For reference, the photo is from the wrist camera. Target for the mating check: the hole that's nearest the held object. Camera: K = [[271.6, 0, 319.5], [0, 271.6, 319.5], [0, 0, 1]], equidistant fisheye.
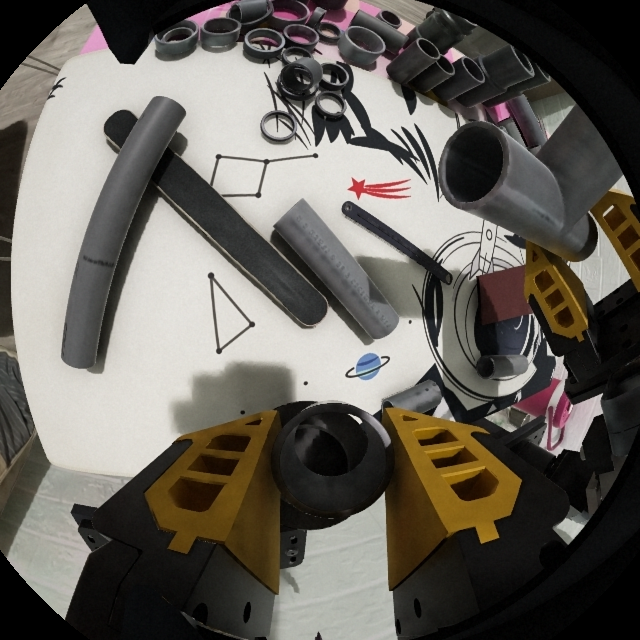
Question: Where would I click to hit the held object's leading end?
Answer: [331, 442]
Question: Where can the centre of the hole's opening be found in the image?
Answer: [306, 466]
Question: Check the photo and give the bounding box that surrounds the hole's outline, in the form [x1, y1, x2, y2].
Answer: [263, 424, 350, 507]
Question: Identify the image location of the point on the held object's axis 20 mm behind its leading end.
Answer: [332, 452]
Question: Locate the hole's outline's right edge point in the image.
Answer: [350, 465]
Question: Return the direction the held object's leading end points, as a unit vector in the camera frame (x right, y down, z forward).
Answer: [0.02, 0.27, 0.96]
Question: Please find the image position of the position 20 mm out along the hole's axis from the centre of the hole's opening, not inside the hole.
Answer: [302, 467]
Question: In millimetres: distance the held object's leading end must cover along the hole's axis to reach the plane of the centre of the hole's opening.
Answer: Unclear from nearly end-on: roughly 10 to 23 mm. A side view would help.
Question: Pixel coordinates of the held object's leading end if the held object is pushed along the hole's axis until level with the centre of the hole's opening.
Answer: [330, 443]
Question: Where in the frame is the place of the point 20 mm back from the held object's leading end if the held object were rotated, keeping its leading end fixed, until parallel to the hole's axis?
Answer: [332, 438]
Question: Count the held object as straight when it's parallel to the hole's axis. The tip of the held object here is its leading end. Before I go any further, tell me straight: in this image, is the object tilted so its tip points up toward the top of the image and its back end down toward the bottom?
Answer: Yes
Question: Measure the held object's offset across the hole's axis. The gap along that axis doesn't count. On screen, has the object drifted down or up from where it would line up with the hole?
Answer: Up
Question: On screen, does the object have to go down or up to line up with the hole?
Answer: Down
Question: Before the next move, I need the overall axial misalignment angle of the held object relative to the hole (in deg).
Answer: 13°
